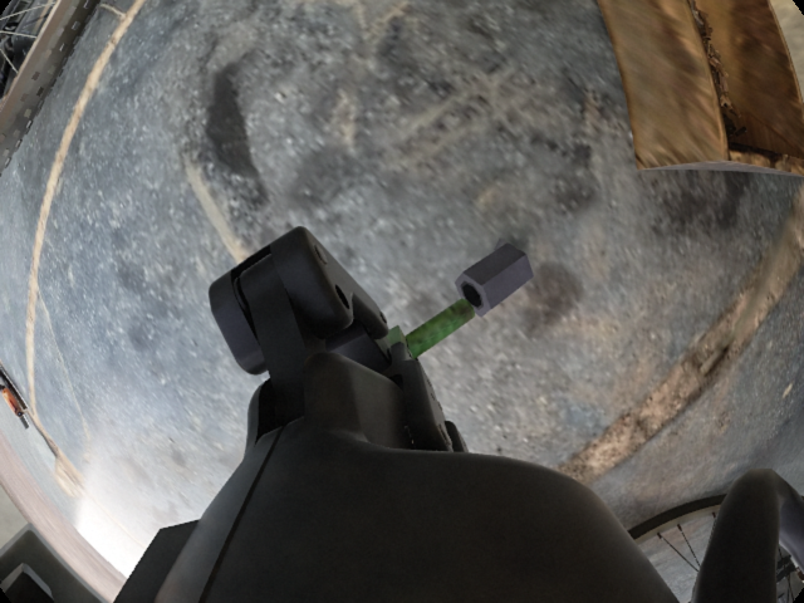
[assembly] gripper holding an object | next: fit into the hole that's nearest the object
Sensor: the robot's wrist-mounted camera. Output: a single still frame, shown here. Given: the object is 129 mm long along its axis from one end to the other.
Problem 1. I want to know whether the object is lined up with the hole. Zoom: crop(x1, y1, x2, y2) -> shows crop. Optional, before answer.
crop(380, 230, 510, 360)
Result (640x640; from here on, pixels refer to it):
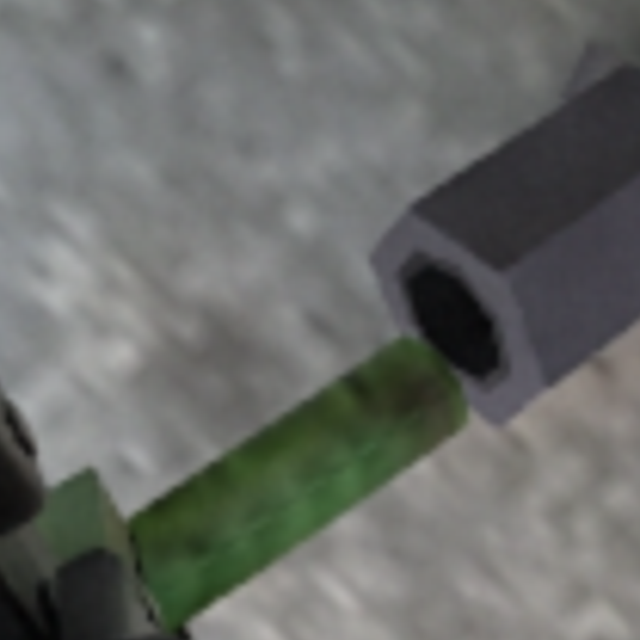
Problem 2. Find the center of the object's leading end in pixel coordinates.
[438, 378]
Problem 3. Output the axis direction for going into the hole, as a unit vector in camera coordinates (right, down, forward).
[0.80, -0.51, 0.32]
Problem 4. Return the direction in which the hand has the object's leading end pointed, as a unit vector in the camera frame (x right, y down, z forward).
[0.82, -0.52, 0.24]
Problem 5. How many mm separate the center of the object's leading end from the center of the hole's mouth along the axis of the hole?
5.6 mm
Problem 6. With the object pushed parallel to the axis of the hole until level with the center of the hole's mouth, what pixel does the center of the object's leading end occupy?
[474, 352]
